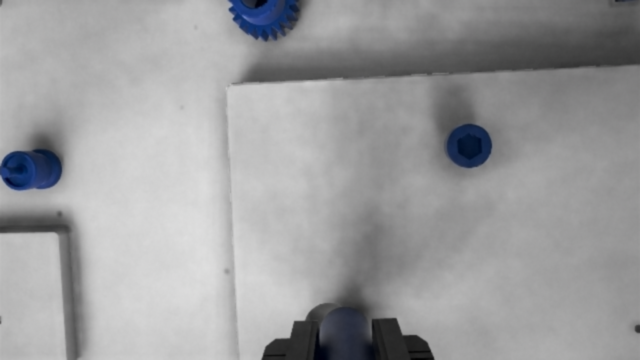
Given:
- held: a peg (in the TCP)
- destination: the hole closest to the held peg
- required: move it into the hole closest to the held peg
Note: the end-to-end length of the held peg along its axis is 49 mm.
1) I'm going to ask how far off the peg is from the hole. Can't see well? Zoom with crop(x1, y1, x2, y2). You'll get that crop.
crop(290, 230, 420, 360)
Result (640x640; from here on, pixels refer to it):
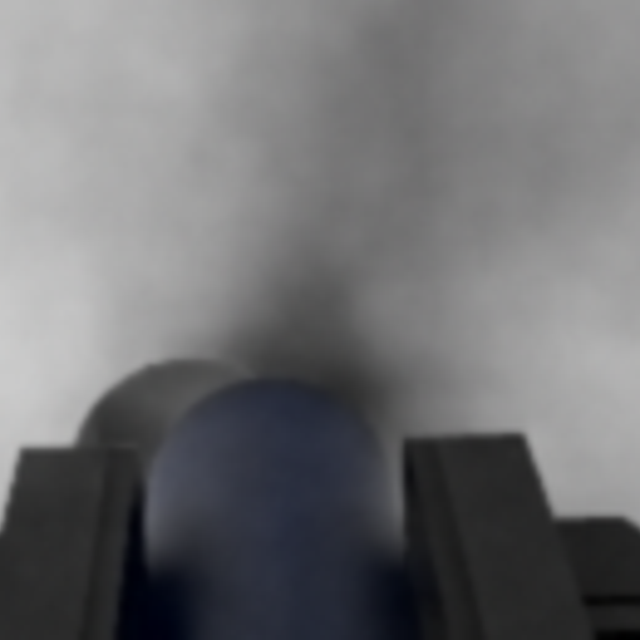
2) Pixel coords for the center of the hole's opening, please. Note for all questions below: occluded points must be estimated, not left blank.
(195, 483)
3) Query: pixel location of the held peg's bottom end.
(271, 498)
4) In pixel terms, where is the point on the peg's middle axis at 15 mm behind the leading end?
(275, 576)
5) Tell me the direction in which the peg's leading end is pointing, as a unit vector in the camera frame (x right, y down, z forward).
[0.03, -0.04, 1.00]
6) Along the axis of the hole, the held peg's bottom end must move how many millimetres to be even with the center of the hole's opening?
3 mm
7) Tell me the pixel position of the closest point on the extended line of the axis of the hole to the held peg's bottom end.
(190, 500)
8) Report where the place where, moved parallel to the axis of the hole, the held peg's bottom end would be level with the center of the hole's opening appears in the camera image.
(275, 481)
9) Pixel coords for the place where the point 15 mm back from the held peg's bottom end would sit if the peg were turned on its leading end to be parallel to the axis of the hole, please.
(256, 584)
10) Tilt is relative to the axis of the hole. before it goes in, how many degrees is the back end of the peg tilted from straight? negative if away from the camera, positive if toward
+3°
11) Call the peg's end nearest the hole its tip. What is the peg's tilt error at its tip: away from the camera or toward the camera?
The tip is off by 3° away from the camera.
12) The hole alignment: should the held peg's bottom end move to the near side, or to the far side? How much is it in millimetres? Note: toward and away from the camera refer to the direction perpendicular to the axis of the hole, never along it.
1 mm to the far side
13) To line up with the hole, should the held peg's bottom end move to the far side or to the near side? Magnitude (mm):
1 mm to the far side
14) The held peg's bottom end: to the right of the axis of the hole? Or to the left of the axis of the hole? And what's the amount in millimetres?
5 mm right
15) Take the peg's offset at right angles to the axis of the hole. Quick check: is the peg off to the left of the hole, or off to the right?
It's off to the right.
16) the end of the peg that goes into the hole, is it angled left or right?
left
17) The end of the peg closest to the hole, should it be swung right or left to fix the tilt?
It should be swung right.
